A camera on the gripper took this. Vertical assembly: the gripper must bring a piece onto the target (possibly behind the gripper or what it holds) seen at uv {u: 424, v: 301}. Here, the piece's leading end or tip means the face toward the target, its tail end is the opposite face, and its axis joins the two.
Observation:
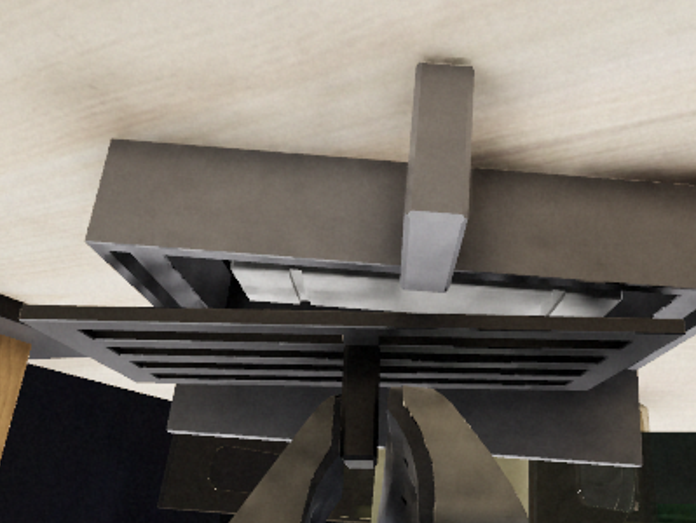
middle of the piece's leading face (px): [364, 349]
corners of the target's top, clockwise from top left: [300, 275], [554, 295], [533, 323], [310, 306]
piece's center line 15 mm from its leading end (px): [362, 410]
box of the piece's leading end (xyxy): [20, 303, 684, 379]
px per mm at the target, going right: 3.9
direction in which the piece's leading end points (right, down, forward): [0.01, -0.95, 0.30]
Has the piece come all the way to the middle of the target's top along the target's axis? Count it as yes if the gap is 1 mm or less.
no
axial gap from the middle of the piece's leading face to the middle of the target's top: 14.9 mm
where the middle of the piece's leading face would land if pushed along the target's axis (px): [369, 293]
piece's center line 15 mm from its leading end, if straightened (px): [358, 410]
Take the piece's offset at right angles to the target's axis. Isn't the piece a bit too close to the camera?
Yes
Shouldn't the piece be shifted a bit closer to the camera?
No
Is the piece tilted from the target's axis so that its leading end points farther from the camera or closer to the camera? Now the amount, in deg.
1° closer
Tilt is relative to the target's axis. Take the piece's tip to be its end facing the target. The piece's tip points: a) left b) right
a
